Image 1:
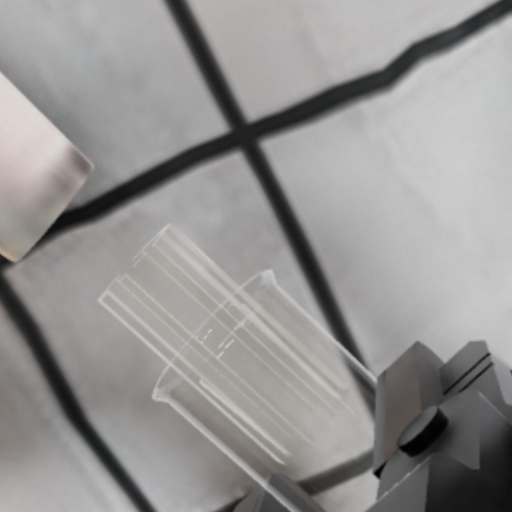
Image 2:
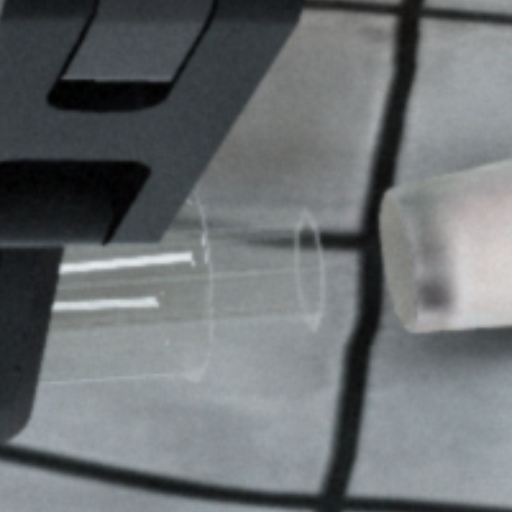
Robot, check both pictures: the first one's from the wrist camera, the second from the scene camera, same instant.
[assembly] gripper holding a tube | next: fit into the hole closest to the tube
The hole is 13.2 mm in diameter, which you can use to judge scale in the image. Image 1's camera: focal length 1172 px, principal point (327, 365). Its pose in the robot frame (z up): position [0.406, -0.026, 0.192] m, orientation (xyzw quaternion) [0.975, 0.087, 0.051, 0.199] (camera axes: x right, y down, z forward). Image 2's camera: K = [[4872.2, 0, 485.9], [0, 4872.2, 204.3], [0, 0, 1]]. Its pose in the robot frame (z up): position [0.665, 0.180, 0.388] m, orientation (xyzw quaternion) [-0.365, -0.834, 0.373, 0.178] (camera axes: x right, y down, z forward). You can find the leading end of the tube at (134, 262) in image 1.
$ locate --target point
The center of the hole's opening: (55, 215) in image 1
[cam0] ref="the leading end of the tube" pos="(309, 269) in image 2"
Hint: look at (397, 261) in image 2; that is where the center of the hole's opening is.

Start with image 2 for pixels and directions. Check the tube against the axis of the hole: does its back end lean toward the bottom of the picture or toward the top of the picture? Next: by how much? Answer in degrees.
5° up
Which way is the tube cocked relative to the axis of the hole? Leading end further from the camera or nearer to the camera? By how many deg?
2° further
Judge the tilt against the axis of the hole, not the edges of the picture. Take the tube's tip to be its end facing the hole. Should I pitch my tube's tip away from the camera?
No.
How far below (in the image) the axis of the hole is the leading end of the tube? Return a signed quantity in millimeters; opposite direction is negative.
-0.6
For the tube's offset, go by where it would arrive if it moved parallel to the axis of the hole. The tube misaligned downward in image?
No
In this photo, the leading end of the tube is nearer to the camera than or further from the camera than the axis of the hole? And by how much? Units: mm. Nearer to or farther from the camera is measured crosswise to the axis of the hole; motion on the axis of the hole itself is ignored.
4.2 mm nearer
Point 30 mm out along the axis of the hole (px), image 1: (247, 370)
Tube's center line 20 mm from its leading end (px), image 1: (257, 375)
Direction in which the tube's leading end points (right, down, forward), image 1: [-0.71, -0.66, -0.23]
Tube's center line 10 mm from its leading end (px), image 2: (212, 276)
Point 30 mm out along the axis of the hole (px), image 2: (110, 306)
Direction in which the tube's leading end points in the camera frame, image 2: [0.96, -0.07, 0.26]
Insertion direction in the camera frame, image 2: [0.96, -0.15, 0.24]
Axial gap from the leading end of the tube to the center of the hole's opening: 10.0 mm
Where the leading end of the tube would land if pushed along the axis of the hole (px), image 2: (405, 253)
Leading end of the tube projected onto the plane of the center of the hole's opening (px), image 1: (65, 206)
